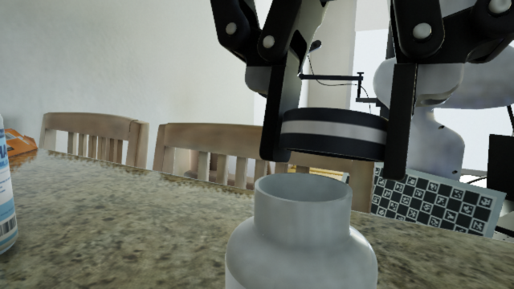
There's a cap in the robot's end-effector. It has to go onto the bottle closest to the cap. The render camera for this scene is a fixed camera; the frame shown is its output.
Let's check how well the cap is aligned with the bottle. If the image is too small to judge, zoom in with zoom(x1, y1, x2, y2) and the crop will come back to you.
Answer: zoom(190, 10, 400, 220)
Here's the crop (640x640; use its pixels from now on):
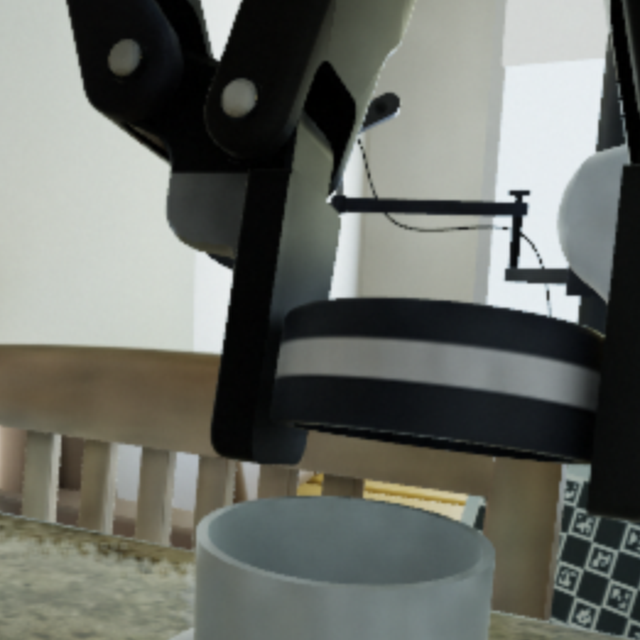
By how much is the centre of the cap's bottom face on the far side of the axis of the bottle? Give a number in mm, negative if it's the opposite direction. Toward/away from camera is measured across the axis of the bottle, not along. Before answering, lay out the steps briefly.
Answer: Leading end at (427, 443), bottle at (341, 534)
Gap along the axis ≈ 7.2 mm
Pushed straight on, it lands at (423, 499)
Its miss has a component of 41.9 px further from the camera
Scale that way ≈ 2.39 px/mm
Offset = 41.9 / 2.39 = 17.5 mm
=> 17.5
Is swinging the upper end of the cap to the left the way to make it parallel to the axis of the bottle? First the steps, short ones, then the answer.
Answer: Leading end at (427, 443)
10 mm back along its center line: (437, 364)
If it were straight, that would be at (432, 364)
The difference has a component of 5.8 px to the right
At about 8.34 px/mm, that's 5.8 / 8.34 = 0.7 mm
Its upper end leans asin(0.7 / 10) = 4° that way, so its leading end points to the left
=> Yes
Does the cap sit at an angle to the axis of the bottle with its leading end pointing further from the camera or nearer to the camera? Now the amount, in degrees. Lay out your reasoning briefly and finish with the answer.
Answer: If it were straight, the cap would be seen about 79° from end-on
It's seen about 92° from end-on
Its upper end leans 92 - 79 = 13° further from the camera, so its leading end points nearer to the camera
=> Nearer, 13°
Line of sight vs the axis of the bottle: 72°
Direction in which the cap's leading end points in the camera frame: [-0.14, 0.99, -0.04]
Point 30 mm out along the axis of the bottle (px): (356, 254)
